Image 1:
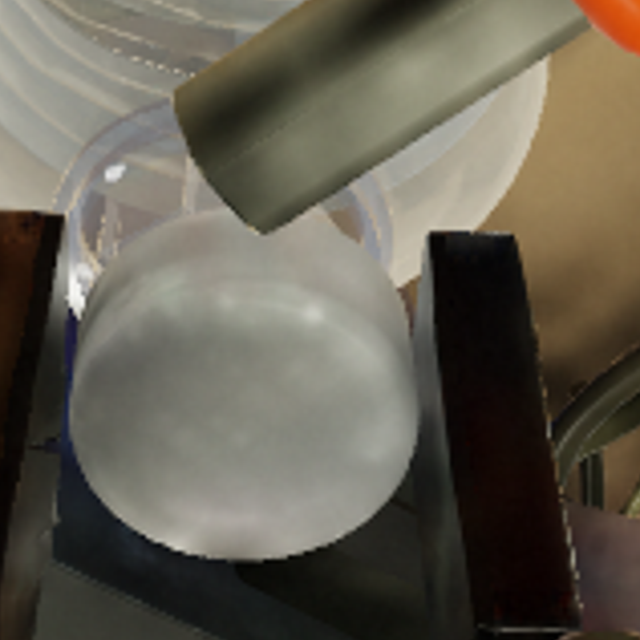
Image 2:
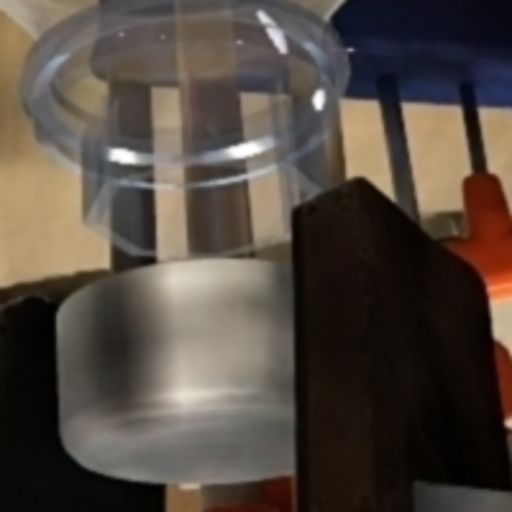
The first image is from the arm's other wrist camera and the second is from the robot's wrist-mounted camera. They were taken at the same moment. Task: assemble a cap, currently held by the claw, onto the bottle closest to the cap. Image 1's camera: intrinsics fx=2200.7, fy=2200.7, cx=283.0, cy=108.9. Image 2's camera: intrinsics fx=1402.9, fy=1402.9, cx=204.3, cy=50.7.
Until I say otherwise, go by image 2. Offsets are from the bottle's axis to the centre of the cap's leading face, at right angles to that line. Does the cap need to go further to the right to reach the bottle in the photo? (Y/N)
Y
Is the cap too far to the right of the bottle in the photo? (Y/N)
N
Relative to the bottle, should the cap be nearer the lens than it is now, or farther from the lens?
Nearer
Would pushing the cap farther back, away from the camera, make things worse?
Yes
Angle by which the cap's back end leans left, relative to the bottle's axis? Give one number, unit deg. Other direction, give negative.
1
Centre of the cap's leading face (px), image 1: (244, 347)
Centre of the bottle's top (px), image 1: (212, 311)
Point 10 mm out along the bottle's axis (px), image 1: (206, 390)
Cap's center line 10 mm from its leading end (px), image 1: (241, 431)
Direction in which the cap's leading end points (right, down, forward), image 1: [0.00, -0.53, 0.85]
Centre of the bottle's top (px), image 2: (208, 212)
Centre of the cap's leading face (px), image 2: (208, 317)
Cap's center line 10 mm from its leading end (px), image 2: (215, 432)
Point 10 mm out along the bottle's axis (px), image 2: (216, 321)
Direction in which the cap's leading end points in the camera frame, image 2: [-0.05, -0.86, 0.50]
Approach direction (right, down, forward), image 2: [-0.07, -0.85, 0.52]
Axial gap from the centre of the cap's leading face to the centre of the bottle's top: 8 mm
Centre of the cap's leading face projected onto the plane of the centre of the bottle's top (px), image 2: (202, 231)
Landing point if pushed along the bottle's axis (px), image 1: (247, 285)
